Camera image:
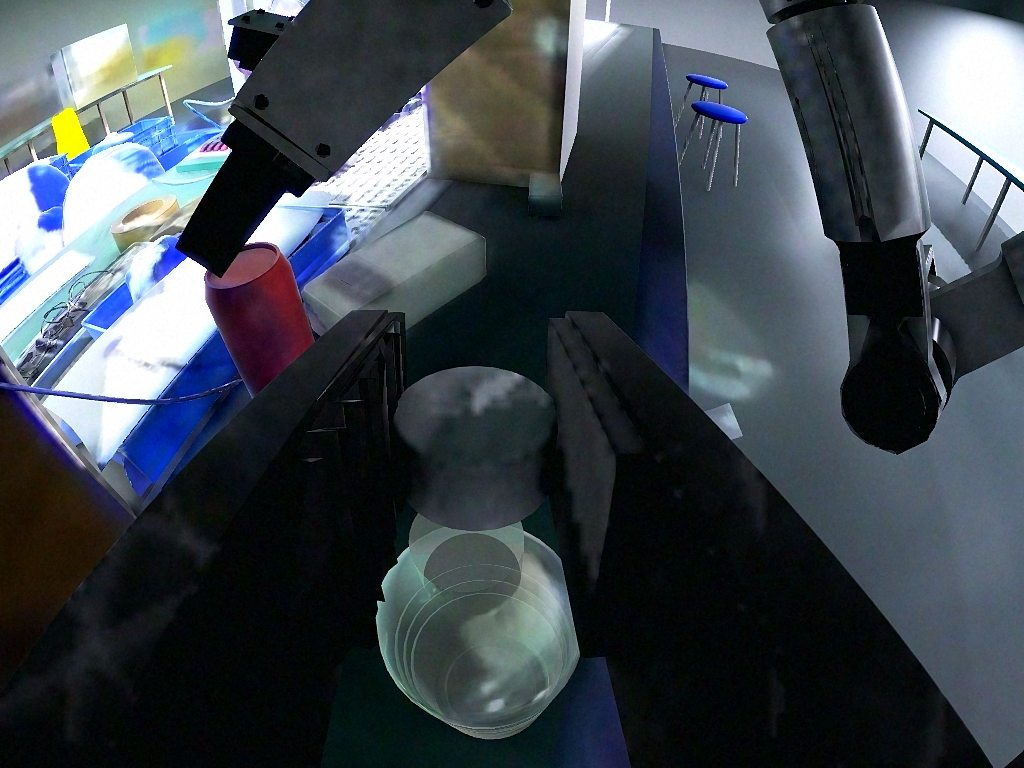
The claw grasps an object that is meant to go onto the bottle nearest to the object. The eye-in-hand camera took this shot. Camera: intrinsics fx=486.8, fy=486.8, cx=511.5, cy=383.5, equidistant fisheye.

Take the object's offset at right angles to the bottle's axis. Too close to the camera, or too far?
Too far.
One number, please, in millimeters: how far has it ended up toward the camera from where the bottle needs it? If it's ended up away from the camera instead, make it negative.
-3.0 mm
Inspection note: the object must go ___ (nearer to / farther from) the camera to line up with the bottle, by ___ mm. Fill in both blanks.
Nearer to, 3.0 mm
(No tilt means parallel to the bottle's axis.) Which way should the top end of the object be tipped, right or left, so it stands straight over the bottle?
It should be tipped left.
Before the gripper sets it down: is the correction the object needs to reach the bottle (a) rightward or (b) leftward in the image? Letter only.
b
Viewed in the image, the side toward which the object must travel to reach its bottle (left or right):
Left
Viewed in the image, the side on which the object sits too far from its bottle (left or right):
Right
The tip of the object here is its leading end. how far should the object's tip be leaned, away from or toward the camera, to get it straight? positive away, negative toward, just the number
+12.9°
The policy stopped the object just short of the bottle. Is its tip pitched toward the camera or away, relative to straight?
Its tip is pitched toward the camera.
